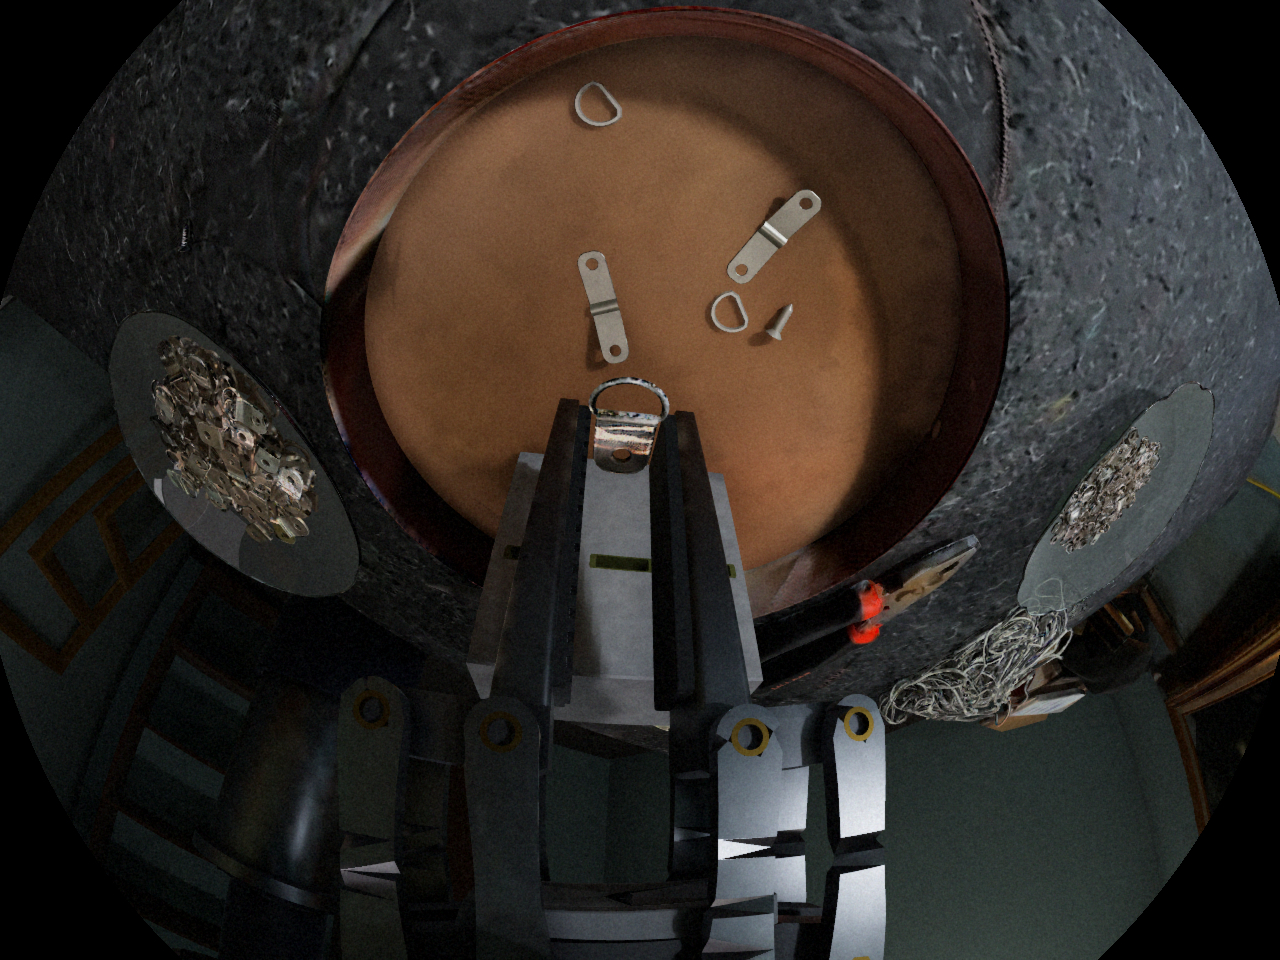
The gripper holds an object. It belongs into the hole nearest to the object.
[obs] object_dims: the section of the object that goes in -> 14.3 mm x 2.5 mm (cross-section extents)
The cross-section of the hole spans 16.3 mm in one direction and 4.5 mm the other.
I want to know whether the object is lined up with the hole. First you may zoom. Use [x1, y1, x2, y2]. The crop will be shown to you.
[450, 290, 760, 600]
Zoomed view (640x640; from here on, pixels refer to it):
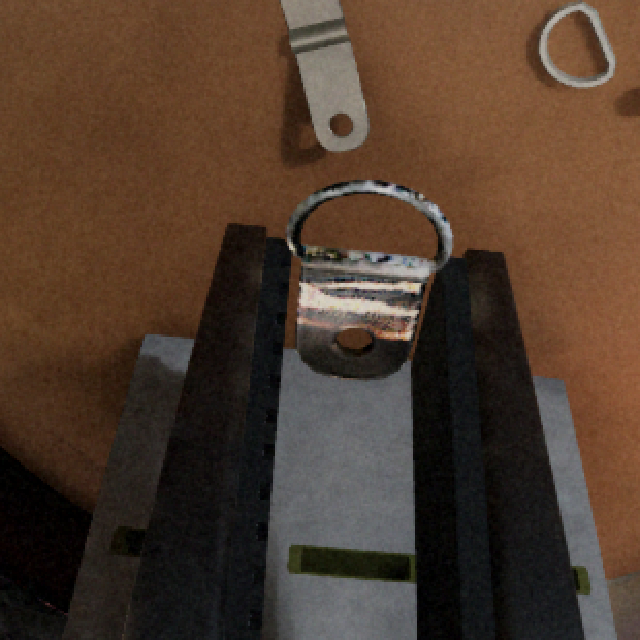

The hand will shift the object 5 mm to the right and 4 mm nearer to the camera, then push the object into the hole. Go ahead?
No. Tilt the object's tail end 7.1° further from the camera, pivoting on its leading end. Then make that move, and guide it straight in.

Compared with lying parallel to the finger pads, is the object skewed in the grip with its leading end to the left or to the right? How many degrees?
0.9° right

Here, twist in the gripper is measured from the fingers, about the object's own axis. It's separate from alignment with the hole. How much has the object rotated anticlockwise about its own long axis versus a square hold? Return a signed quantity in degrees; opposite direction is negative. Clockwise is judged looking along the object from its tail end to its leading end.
-1.7
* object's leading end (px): (348, 377)
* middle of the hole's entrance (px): (355, 564)
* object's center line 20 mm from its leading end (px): (366, 257)
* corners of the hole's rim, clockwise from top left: (301, 547), (409, 556), (410, 580), (299, 571)
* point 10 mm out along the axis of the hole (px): (363, 520)
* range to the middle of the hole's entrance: 14.0 cm
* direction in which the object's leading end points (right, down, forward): [-0.14, 0.66, 0.74]
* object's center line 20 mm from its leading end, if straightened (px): (368, 244)
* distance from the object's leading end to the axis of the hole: 6 mm
